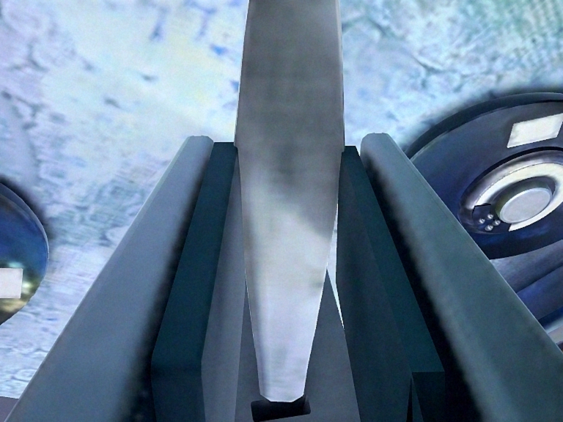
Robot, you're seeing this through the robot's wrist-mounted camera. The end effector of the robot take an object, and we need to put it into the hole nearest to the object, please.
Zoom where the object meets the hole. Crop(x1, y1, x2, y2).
crop(190, 252, 360, 422)
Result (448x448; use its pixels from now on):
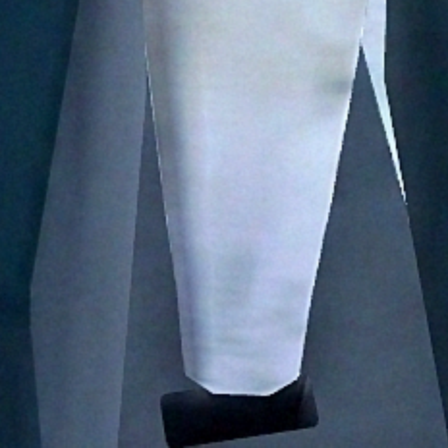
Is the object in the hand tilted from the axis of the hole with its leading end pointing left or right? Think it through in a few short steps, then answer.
Leading end at (241, 380)
50 mm back along its center line: (252, 27)
If it were straight, that would be at (297, 39)
The difference has a component of 47.1 px left
At about 16.78 px/mm, that's 47.1 / 16.78 = 2.8 mm
Its back end leans asin(2.8 / 50) = 3° that way, so its leading end points right
=> Right
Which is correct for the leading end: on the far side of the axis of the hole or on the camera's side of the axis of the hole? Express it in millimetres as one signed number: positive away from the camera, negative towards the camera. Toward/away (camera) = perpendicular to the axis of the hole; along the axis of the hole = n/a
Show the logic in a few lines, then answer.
Leading end at (241, 380), hole at (239, 410)
Gap along the axis ≈ 10.4 mm
Pushed straight in, it lands at (233, 428)
Its miss has a component of 18.4 px towards the camera
Scale that way ≈ 10.92 px/mm
Offset = 18.4 / 10.92 = 1.7 mm
=> -1.7
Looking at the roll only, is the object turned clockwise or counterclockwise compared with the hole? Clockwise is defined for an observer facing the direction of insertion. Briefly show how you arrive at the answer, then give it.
Across its leading end, its midline runs from (197, 379) to (285, 382)
Matched to the hole, that would run from (197, 388) to (284, 373)
So it's rolled about 12° clockwise
=> Clockwise
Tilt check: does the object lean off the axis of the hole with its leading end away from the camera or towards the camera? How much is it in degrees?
0°
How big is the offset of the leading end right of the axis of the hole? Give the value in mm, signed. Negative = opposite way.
-0.2
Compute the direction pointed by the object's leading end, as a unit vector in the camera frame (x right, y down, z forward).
[-0.01, 0.66, 0.75]
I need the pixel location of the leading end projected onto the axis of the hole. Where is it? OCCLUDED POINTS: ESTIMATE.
(247, 362)
